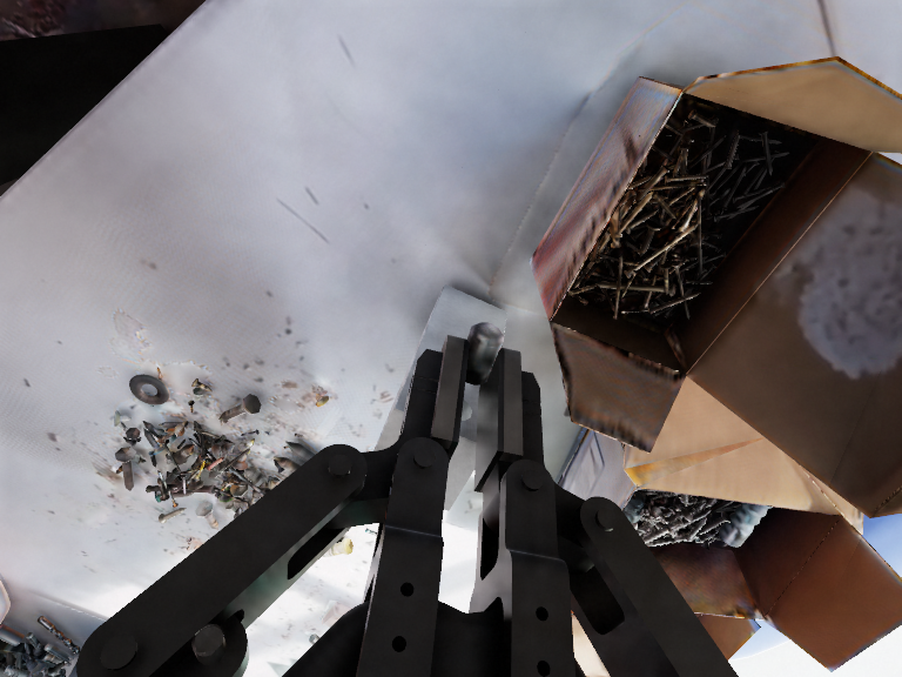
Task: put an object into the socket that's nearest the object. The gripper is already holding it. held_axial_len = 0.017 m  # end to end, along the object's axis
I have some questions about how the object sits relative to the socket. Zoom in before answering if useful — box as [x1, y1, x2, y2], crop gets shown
[380, 310, 570, 500]
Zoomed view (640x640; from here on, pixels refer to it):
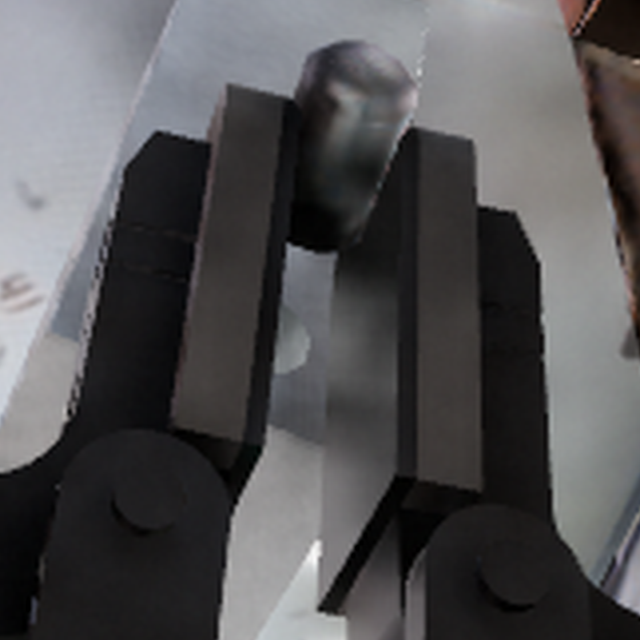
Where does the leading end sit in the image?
(312, 213)
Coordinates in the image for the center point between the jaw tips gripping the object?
(315, 234)
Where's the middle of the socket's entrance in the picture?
(249, 326)
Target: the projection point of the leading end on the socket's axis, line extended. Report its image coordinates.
(318, 197)
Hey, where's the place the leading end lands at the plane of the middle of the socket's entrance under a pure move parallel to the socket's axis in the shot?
(242, 343)
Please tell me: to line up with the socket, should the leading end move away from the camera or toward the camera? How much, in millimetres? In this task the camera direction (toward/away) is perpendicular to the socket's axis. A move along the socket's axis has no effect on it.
Away, 2.8 mm
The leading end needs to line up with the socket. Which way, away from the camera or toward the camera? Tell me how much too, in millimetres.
Away, 2.8 mm
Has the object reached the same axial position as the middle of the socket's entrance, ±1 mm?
No
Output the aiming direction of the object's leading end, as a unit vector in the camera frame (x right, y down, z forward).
[-0.24, 0.76, 0.60]
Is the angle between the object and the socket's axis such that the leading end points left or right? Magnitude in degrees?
Right, 6°
